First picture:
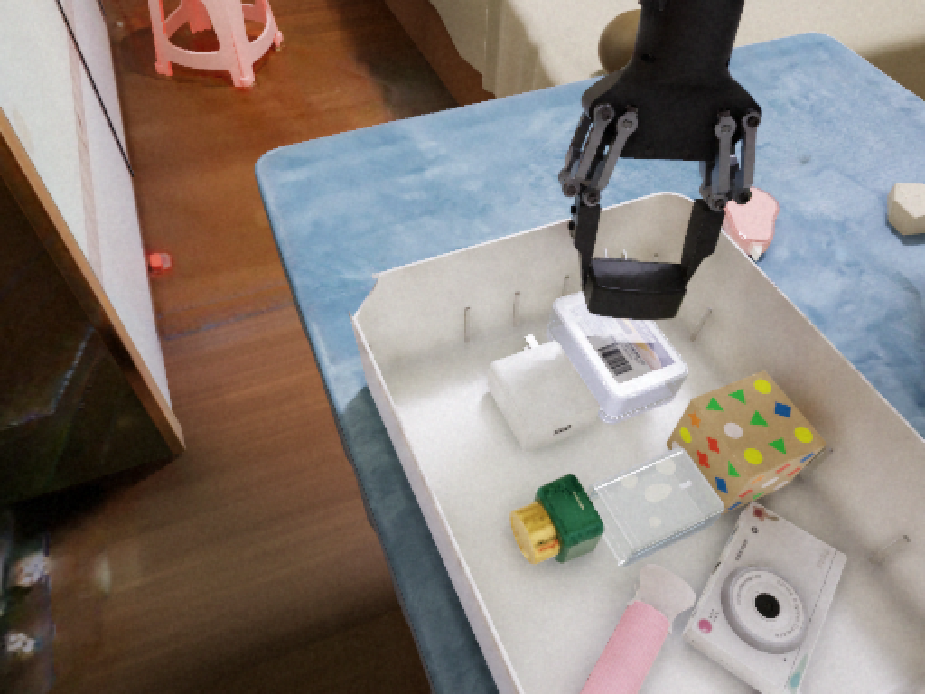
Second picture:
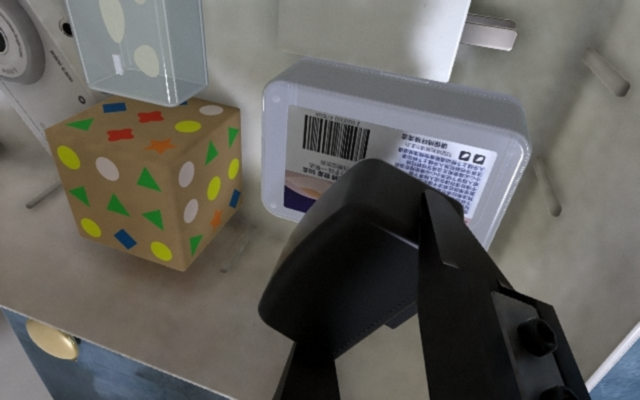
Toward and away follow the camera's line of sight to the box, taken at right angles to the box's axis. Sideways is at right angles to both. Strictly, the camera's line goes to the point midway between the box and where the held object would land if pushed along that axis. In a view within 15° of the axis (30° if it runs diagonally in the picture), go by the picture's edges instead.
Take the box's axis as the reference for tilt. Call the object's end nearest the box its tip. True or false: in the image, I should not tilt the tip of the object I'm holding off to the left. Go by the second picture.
True
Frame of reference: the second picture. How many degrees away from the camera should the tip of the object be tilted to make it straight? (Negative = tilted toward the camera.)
2°
